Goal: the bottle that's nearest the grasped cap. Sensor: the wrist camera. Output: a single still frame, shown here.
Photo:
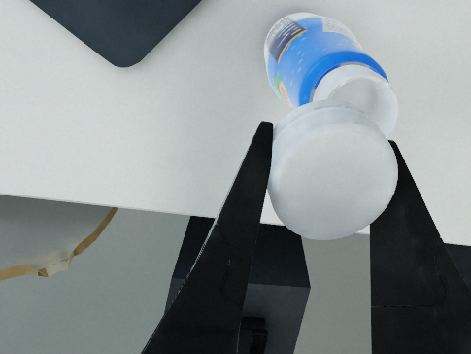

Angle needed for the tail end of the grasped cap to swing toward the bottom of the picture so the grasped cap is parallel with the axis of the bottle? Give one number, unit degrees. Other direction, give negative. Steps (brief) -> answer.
Leading end at [323, 153]
20 mm back along its center line: [338, 186]
If it were straight, that would be at [334, 179]
The difference has a component of 7.1 px toward the bottom of the picture
At about 3.15 px/mm, that's 7.1 / 3.15 = 2.3 mm
Its tail end leans asin(2.3 / 20) = 7° that way, so its leading end points toward the top of the picture
Answer: -7

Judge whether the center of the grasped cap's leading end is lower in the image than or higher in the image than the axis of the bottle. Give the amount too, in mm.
lower, 7.1 mm

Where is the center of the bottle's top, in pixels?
[360, 113]

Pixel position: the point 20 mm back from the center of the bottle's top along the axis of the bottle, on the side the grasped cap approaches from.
[375, 130]

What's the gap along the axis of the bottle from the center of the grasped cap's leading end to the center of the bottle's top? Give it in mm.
19.9 mm

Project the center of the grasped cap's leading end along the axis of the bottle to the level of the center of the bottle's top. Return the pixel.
[314, 134]

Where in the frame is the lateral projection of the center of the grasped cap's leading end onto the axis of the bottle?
[375, 130]
